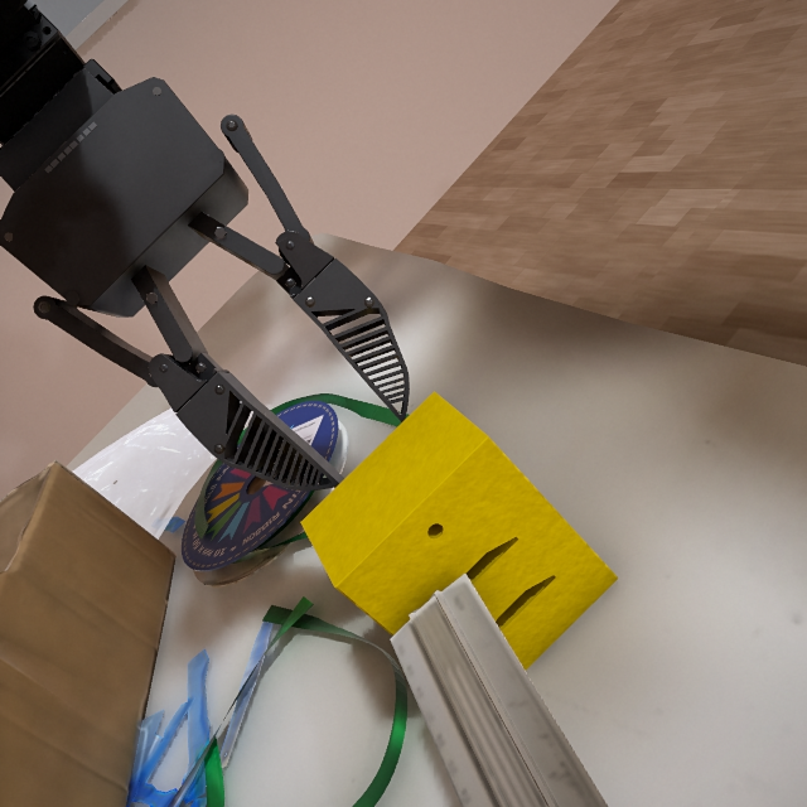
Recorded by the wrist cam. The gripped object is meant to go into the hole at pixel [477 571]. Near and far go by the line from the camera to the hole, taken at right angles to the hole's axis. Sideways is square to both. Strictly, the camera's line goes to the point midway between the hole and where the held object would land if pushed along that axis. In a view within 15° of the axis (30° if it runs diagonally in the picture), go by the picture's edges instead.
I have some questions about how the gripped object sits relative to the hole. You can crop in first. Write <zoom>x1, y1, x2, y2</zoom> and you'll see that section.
<zoom>190, 407, 590, 807</zoom>
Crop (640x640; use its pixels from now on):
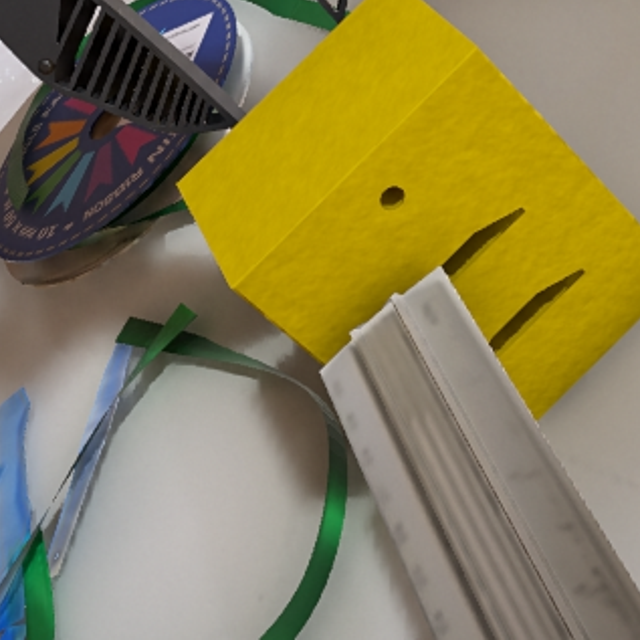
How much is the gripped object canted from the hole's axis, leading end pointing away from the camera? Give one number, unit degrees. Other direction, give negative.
-2
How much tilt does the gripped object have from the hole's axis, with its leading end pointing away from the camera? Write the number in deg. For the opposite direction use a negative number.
-2
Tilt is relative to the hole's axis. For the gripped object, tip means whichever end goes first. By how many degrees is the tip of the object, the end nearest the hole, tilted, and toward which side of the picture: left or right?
5° to the right
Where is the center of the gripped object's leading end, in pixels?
(377, 317)
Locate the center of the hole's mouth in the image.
(459, 262)
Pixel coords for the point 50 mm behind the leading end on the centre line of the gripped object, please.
(469, 495)
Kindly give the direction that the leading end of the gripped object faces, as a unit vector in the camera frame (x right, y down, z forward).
[-0.28, -0.39, 0.88]
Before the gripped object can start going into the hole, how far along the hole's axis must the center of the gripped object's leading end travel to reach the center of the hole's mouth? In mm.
5.5 mm
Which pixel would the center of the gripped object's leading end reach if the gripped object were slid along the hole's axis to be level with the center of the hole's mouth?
(367, 302)
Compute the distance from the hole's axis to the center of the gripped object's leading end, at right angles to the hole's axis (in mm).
20.4 mm
